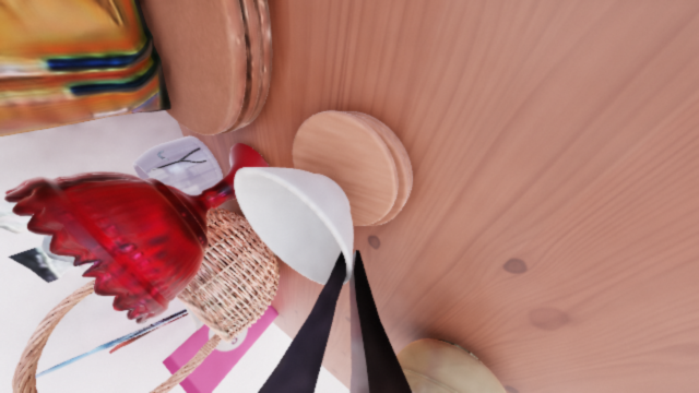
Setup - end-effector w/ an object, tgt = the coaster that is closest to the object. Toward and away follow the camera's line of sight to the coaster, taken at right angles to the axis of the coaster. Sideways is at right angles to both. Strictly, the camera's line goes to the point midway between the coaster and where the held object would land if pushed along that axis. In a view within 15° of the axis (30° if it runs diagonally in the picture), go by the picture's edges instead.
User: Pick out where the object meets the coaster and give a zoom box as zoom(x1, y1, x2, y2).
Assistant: zoom(220, 70, 440, 290)
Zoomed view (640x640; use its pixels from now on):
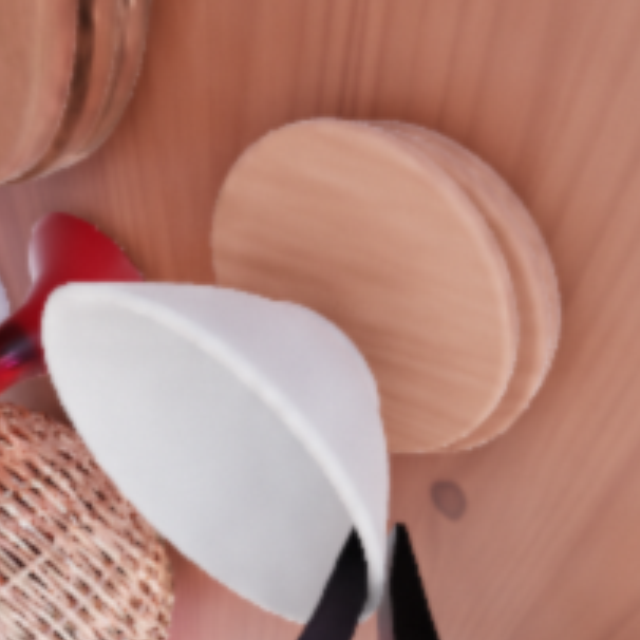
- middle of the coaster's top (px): (341, 310)
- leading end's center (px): (309, 372)
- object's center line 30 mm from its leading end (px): (224, 452)
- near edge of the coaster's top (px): (461, 209)
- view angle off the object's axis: 55°
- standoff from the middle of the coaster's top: 13.5 mm
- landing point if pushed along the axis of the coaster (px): (340, 346)
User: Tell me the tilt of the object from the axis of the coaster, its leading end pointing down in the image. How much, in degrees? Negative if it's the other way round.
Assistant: -3
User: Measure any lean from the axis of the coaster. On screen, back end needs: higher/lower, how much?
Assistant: Higher, 3°
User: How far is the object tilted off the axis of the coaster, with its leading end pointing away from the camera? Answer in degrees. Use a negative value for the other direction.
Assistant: -4
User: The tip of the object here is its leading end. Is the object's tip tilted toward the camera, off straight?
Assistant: Yes.
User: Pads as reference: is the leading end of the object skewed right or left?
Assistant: right
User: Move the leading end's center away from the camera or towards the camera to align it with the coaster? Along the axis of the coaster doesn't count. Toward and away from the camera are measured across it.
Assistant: towards
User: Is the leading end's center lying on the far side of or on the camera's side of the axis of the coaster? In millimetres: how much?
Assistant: far side, 8.4 mm
